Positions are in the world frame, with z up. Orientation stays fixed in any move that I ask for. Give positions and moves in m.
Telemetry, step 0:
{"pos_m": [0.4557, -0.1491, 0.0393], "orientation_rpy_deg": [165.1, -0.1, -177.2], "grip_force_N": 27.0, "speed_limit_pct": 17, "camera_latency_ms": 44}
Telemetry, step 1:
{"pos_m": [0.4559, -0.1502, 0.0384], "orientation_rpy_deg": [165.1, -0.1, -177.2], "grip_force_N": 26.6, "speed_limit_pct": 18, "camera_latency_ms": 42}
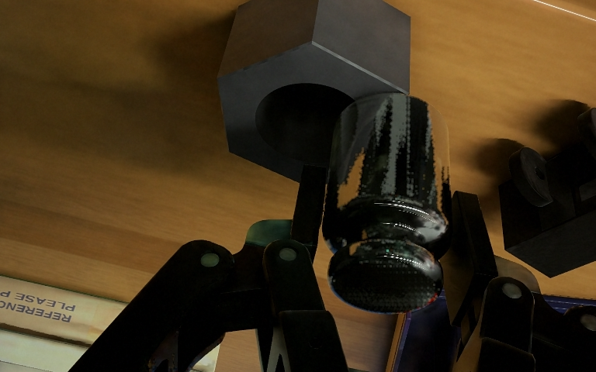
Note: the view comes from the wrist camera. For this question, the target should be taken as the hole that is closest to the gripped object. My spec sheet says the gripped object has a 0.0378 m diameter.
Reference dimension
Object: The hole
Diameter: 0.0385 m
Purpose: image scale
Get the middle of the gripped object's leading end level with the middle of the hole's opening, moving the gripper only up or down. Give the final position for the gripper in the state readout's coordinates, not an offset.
[0.4559, -0.1502, 0.0378]
